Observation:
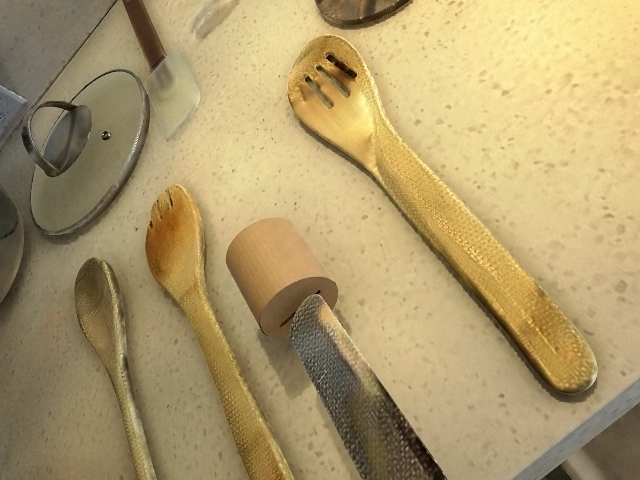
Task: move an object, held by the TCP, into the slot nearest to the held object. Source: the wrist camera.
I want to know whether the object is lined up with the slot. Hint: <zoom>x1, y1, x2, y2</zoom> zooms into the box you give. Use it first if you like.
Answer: <zoom>210, 210, 440, 440</zoom>
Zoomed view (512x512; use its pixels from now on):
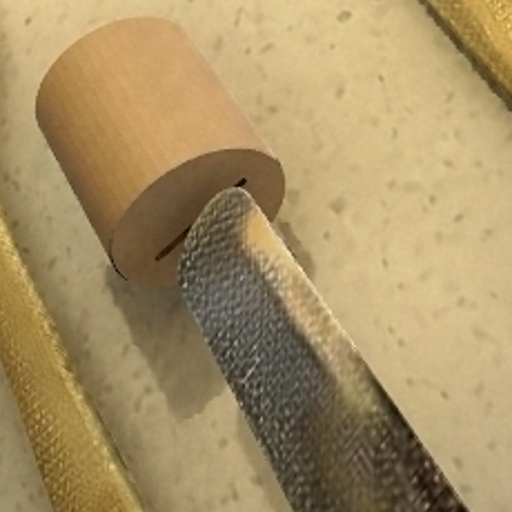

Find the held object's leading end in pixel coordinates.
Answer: (198, 219)

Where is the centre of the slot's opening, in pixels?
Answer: (200, 220)

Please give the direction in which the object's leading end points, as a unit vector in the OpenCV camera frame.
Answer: [-0.34, -0.39, 0.85]

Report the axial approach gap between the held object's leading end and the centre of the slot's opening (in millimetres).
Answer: 3.5

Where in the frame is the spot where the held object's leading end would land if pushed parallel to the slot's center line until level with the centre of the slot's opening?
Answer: (192, 207)

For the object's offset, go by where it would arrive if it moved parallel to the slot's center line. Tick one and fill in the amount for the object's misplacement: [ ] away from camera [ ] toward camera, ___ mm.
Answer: Toward camera, 5.7 mm

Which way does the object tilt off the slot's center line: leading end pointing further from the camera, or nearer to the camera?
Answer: Further

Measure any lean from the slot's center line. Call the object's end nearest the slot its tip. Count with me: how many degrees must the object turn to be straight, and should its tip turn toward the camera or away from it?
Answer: 19 degrees, toward the camera.

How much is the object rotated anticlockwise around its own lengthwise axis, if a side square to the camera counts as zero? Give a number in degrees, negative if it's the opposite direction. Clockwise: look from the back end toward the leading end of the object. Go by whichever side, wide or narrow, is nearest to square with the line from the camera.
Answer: 29

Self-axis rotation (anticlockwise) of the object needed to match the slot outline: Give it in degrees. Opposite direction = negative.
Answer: -13
